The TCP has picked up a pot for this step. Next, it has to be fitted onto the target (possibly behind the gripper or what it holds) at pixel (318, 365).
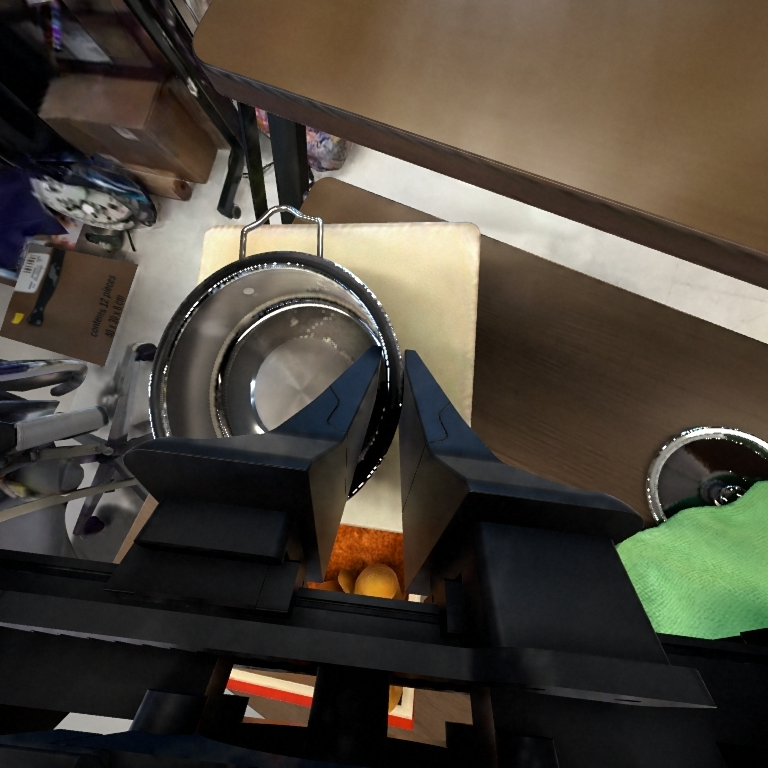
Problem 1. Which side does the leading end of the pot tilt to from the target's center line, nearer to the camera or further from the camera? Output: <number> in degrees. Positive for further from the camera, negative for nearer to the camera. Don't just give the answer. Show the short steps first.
If it were straight, the pot would be seen about 24° from end-on
It's seen about 27° from end-on
Its tail end leans 27 - 24 = 3° further from the camera, so its leading end points nearer to the camera
Answer: -3

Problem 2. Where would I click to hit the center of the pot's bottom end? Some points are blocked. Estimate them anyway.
[303, 390]

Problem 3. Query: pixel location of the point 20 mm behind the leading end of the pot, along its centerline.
[279, 386]

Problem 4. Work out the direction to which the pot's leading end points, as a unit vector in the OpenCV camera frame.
[0.19, 0.10, 0.98]

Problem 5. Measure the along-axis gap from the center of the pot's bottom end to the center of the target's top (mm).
9.6 mm

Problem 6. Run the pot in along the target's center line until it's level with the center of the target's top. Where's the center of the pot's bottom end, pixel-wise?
[311, 391]
